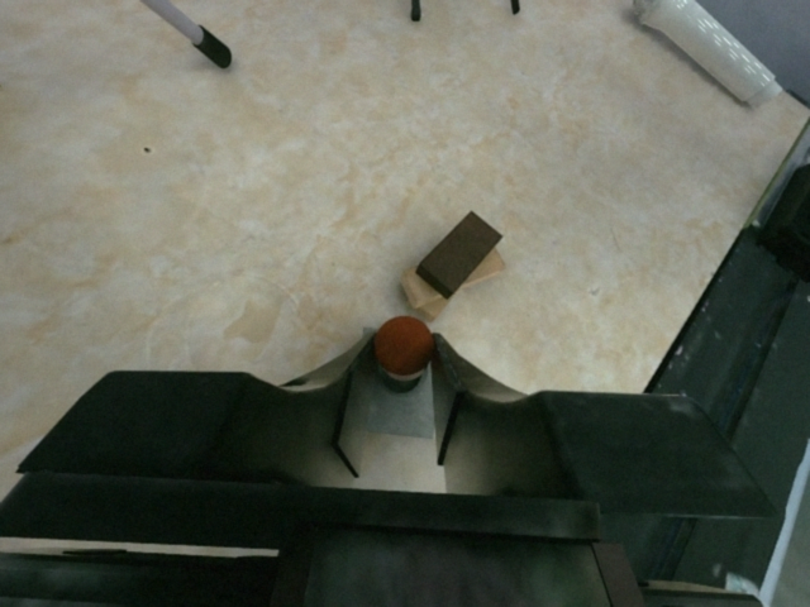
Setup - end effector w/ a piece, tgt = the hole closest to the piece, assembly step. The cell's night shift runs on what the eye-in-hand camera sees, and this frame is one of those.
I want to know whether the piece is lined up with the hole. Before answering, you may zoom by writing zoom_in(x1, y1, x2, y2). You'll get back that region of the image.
zoom_in(330, 300, 460, 430)
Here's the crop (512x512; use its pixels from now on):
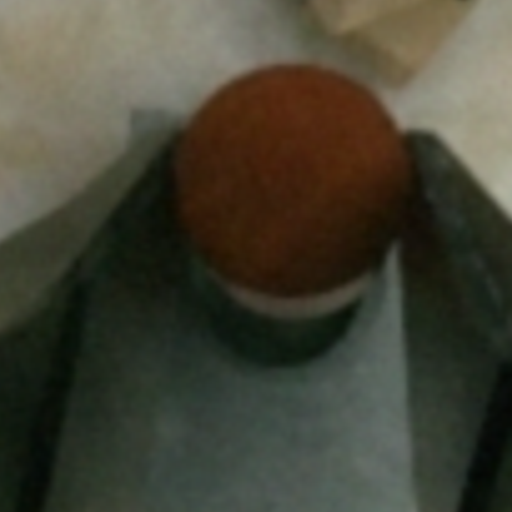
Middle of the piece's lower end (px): (295, 217)
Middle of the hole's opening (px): (291, 268)
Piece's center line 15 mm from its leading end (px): (293, 197)
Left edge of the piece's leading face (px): (195, 218)
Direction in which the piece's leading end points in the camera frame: [0.01, 0.37, 0.93]
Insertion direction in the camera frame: [-0.15, 0.29, 0.94]
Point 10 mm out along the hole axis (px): (301, 264)
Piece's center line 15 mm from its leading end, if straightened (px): (311, 205)
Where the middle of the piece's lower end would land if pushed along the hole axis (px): (286, 223)
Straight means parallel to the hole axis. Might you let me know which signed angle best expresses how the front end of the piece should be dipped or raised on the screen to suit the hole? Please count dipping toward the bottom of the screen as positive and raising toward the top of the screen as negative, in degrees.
-4°
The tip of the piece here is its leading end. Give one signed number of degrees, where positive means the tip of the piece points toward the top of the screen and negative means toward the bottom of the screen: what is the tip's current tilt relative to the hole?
-4
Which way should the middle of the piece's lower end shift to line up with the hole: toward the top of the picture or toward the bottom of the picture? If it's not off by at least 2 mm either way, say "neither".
Down
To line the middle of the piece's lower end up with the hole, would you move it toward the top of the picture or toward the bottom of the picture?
Down
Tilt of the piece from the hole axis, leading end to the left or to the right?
Right
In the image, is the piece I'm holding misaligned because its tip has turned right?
Yes
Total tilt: 10°
